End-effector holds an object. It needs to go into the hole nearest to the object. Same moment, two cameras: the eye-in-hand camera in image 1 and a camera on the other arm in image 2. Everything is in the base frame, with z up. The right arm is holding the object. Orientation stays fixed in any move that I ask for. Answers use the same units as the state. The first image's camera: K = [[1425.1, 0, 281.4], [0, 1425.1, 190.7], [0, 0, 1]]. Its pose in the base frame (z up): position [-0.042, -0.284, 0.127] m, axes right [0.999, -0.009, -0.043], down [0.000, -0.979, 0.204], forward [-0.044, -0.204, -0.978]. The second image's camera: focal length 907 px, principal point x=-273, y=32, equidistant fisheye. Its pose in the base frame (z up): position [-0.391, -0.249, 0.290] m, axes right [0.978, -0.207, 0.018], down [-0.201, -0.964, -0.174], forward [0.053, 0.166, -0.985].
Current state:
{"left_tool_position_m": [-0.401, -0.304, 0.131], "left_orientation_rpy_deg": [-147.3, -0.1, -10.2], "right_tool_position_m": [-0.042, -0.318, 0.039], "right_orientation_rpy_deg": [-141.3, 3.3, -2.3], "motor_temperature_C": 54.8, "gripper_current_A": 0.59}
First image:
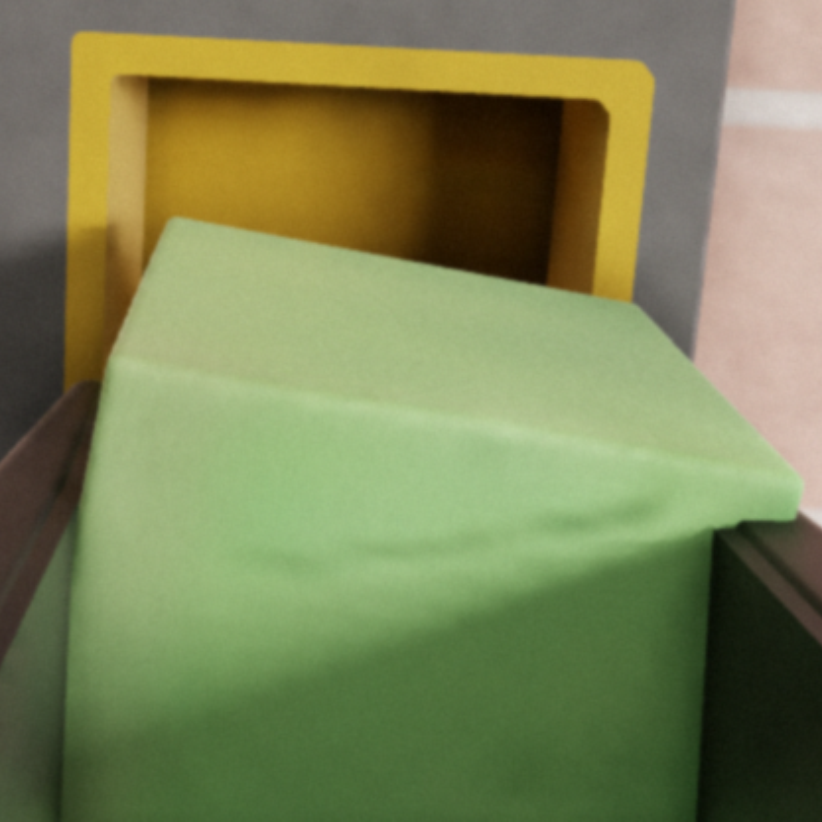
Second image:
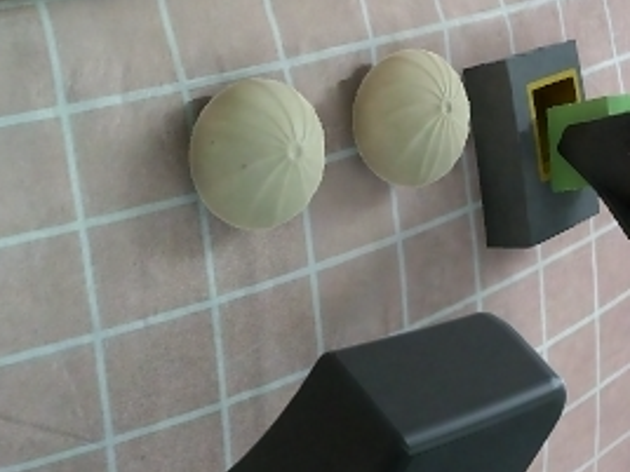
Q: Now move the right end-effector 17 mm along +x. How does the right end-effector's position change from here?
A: [0.017, 0.000, 0.000]
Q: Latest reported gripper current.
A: 0.59 A
